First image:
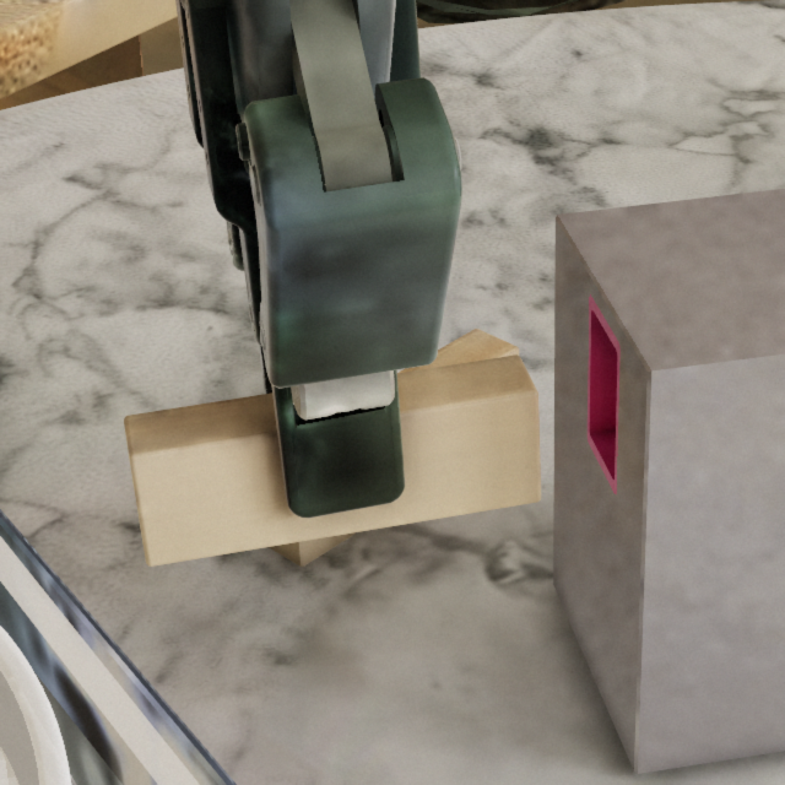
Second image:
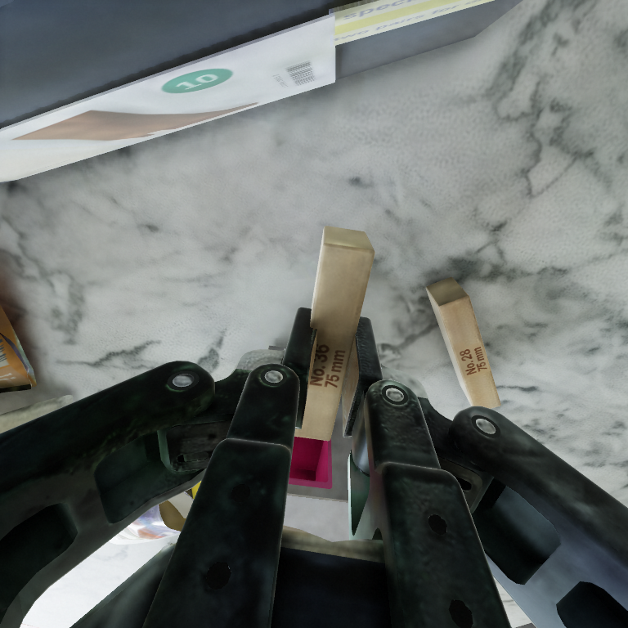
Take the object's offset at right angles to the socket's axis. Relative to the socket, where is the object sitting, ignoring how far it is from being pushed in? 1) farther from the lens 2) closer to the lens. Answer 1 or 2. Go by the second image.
1
